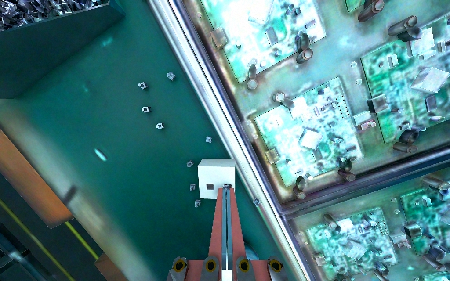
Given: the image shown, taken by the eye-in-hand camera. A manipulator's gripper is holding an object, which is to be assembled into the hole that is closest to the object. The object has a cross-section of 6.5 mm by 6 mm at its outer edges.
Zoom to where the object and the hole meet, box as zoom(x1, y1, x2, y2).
zoom(160, 150, 260, 250)
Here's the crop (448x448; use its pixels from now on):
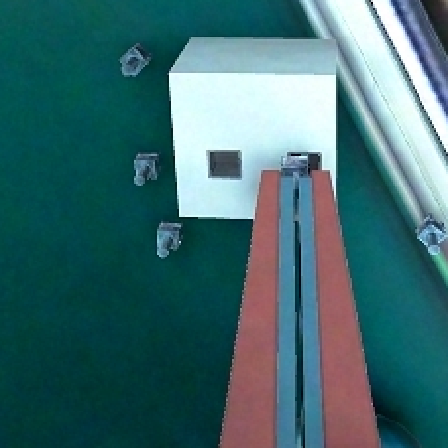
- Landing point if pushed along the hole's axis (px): (297, 156)
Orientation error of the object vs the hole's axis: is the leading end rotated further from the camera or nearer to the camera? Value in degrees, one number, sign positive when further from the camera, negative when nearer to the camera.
-10.8
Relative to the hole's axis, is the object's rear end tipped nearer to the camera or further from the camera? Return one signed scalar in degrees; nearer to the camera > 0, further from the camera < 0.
-10.8
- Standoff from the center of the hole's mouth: 2 mm
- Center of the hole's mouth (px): (304, 166)
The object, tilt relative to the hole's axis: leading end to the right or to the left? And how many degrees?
Left, 4.0°
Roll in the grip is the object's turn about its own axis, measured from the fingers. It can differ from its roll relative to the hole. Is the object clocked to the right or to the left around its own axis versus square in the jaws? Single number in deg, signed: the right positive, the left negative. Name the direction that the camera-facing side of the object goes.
-7.3
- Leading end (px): (296, 161)
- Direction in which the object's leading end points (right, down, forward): [0.02, -0.42, 0.91]
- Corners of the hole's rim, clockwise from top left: (289, 153), (319, 154), (319, 178), (290, 178)
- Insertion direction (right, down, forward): [0.08, -0.24, 0.97]
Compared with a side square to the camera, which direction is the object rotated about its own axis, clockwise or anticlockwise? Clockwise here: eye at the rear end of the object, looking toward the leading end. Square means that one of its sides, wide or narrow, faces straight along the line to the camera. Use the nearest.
Anticlockwise
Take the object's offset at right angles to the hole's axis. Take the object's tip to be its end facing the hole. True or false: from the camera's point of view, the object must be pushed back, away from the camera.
True
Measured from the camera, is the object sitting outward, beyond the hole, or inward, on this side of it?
Inward
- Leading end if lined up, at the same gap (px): (304, 170)
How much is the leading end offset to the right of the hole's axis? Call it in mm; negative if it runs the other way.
-2
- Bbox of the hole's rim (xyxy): [289, 153, 319, 178]
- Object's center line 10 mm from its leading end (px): (295, 192)
